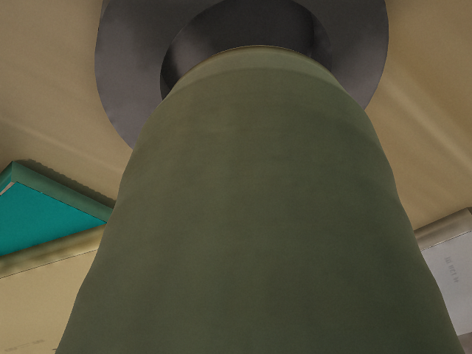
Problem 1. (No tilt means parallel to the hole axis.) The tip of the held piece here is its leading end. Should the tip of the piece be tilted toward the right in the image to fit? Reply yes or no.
no
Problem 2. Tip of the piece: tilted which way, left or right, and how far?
10.9° to the right
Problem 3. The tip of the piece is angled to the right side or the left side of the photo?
It is angled to the right side.
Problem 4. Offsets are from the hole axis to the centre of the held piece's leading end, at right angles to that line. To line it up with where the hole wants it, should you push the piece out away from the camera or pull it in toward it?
Push out
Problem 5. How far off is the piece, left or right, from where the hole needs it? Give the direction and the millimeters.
3 mm left
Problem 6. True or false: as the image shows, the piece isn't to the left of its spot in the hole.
False
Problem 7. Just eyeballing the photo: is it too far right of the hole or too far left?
It's too far left.
